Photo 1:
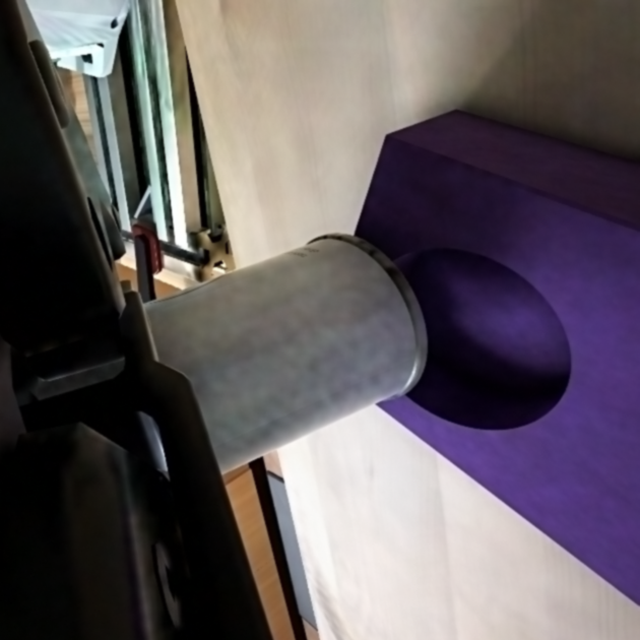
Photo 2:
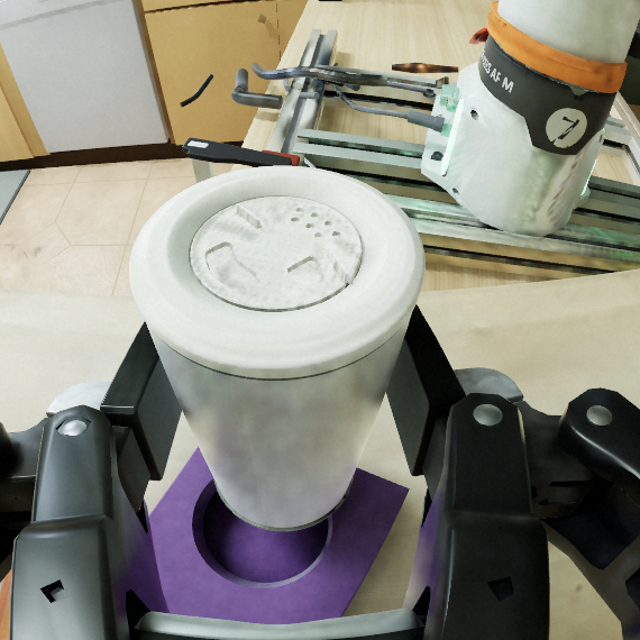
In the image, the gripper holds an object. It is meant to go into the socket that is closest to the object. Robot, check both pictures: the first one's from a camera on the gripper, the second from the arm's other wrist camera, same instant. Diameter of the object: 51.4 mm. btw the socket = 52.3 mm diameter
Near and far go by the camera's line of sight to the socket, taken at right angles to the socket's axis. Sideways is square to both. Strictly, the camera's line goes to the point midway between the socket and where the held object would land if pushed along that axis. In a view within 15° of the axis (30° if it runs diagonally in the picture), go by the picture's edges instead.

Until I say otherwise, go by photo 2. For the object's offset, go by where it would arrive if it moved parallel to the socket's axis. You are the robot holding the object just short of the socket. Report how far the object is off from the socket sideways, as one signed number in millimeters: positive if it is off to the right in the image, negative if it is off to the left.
+9 mm
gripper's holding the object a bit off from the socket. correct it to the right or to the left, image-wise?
to the left
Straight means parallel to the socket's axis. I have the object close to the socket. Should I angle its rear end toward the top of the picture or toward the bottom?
Bottom
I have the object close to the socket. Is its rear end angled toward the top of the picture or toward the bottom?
Top
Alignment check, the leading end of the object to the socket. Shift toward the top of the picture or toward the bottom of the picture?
down
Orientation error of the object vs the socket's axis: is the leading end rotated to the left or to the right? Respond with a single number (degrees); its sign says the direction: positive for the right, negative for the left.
-1
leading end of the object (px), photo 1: (352, 316)
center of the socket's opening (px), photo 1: (450, 341)
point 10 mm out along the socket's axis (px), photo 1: (427, 356)
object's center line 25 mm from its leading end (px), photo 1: (281, 346)
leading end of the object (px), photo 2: (283, 466)
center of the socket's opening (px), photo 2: (261, 523)
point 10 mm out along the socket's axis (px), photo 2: (259, 522)
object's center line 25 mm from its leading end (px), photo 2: (283, 441)
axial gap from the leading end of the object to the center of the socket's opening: 9 mm
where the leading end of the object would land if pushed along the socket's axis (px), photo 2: (284, 470)
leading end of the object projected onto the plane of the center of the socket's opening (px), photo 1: (373, 305)
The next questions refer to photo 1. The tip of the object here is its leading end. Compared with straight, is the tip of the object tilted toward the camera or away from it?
The tip is tilted 8° toward the camera.
